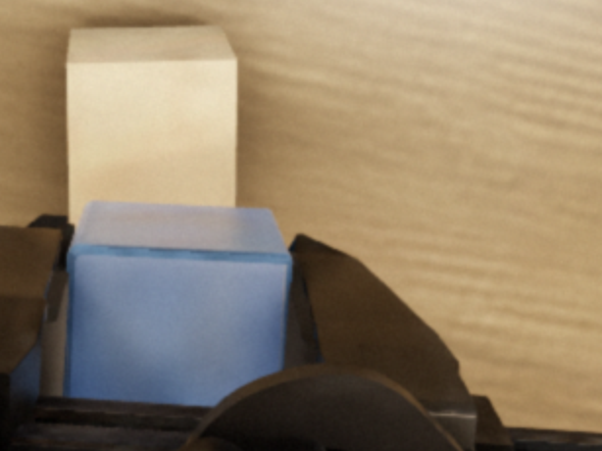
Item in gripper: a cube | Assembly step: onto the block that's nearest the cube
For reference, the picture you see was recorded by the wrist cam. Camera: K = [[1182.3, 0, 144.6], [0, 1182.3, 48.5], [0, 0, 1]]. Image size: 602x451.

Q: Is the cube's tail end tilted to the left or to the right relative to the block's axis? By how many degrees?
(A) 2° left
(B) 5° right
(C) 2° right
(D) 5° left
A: A
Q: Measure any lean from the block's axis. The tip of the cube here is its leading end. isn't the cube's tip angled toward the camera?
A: no
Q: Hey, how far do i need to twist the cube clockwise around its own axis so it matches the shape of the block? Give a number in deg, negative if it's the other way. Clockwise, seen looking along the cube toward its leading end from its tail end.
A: -3
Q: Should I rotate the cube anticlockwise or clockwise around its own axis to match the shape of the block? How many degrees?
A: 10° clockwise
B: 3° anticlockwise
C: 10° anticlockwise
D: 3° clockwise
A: B
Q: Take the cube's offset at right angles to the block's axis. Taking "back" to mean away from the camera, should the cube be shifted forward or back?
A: forward
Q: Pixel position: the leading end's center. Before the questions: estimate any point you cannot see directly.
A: (173, 298)
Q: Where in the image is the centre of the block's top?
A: (152, 229)
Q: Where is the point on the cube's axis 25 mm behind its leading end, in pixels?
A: (174, 350)
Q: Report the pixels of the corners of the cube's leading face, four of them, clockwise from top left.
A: (82, 199), (273, 208), (263, 396), (74, 387)
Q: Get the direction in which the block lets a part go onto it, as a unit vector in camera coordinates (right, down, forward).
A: [-0.04, -0.23, 0.97]
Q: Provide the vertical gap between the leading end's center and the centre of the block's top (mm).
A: 27.3 mm
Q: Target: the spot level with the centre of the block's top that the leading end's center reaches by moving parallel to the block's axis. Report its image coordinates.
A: (164, 231)
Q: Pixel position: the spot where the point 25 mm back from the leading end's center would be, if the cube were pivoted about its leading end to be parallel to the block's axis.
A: (185, 379)
